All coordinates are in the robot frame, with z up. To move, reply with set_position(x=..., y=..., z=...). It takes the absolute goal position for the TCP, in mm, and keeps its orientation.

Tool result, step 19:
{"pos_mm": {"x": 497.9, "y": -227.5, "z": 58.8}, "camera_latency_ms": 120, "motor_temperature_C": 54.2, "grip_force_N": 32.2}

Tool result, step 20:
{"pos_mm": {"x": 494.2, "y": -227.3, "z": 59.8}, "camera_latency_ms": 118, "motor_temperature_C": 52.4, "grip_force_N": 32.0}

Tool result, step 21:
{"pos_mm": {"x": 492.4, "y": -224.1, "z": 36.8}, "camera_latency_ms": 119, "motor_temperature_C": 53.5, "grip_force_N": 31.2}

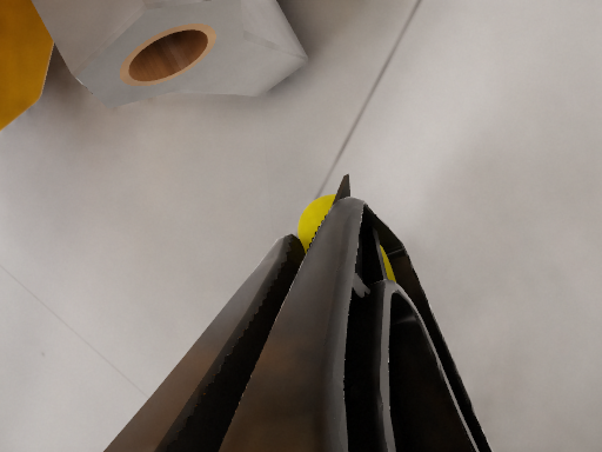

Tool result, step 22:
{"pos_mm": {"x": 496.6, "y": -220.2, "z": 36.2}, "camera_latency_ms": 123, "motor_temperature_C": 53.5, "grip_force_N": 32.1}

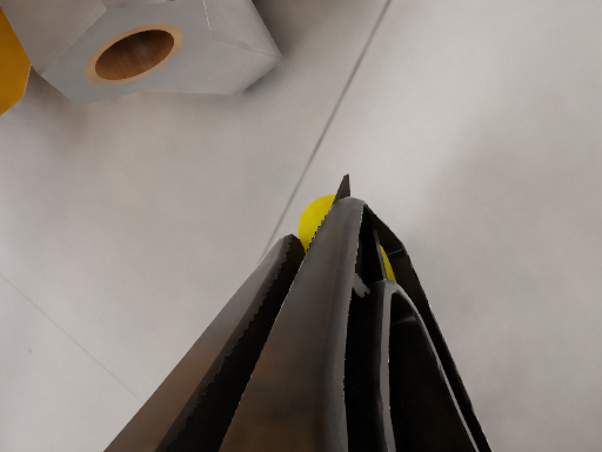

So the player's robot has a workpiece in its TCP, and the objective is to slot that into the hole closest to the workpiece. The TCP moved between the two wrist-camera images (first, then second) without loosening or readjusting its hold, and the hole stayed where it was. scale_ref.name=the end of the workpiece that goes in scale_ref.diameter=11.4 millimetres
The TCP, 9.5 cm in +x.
set_position(x=591.6, y=-220.2, z=36.2)
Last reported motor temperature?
53.5 C
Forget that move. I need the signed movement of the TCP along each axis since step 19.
{"x": -1.3, "y": 7.3, "z": -22.6}
